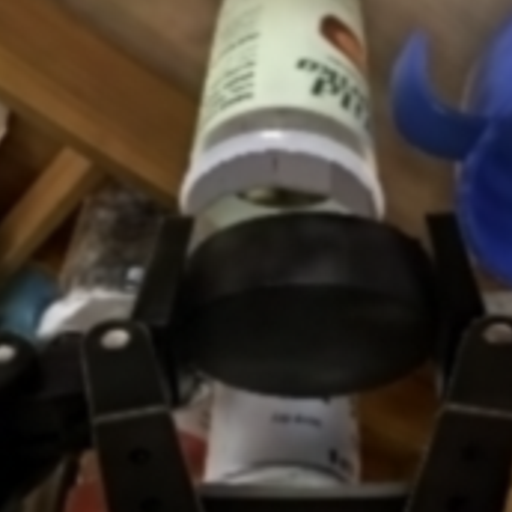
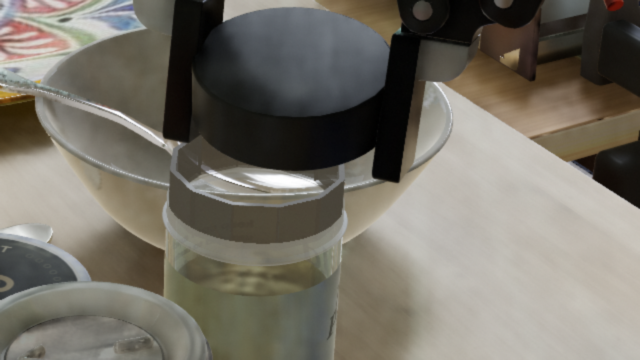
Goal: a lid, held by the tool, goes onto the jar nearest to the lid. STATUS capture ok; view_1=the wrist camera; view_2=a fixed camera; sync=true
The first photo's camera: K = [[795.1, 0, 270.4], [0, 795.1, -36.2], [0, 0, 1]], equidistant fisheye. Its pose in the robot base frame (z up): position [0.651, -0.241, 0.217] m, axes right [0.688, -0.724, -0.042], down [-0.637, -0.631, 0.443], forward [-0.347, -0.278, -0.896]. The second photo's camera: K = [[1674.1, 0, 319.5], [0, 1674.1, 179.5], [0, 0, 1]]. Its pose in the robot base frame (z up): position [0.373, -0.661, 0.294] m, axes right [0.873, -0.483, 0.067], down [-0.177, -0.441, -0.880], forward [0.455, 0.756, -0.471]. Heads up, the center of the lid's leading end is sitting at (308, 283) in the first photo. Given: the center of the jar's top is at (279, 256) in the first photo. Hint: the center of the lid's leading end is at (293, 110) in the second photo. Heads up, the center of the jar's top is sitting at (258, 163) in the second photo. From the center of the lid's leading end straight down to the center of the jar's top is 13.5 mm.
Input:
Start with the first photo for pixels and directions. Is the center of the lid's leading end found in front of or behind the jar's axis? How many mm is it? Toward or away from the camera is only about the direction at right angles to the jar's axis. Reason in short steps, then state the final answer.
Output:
The first photo: leading end at (308, 283), jar at (279, 256)
The second photo: leading end at (293, 110), jar at (258, 163)
Let g be the gap along the axis, d the offset away from the first photo's camera, and s the offset to the right in the first photo
s ≈ 6.4 mm
In the first photo it looks 5.3 mm out along the axis: 0.74 g + 0.68 d - 0.02 s = 5.3
In the second photo it looks 14.0 mm out along the axis: 0.89 g - 0.44 d - 0.14 s = 14.0
Solving: g = 13.4 mm, d = -6.7 mm
Answer: In front, 6.7 mm

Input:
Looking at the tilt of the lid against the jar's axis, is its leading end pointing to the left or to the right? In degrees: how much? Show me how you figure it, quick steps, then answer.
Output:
Leading end at (308, 283)
10 mm back along its center line: (308, 326)
If it were straight, that would be at (308, 321)
The difference has a component of 0.7 px to the right
At about 5.16 px/mm, that's 0.7 / 5.16 = 0.1 mm
Its tail end leans asin(0.1 / 10) = 1° that way, so its leading end points to the left
Answer: Left, 1°

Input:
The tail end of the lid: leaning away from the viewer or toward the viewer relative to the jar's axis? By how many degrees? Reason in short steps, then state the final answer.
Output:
Leading end at (308, 283)
10 mm back along its center line: (308, 326)
If it were straight, that would be at (308, 321)
The difference has a component of 4.9 px away from the viewer
At about 3.06 px/mm, that's 4.9 / 3.06 = 1.6 mm
Its tail end leans asin(1.6 / 10) = 9° that way, so its leading end points toward the viewer
Answer: Away, 9°

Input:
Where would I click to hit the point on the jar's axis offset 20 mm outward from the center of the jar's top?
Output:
(275, 327)

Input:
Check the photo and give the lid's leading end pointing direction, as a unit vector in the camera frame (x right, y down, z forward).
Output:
[0.03, -0.58, 0.81]

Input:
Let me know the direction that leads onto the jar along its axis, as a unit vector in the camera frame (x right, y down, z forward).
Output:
[0.04, -0.44, 0.90]

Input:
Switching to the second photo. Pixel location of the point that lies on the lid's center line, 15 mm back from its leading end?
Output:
(294, 60)

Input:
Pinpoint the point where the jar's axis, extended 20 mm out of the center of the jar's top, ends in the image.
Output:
(262, 92)

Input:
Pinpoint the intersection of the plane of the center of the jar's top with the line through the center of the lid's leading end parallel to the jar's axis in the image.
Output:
(290, 157)

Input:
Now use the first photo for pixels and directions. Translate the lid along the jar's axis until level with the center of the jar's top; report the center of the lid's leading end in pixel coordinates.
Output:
(309, 237)

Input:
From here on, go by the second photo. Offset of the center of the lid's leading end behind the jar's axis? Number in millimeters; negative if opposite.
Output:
4.4

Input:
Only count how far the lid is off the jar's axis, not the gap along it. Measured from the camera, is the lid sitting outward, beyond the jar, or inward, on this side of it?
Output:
Outward
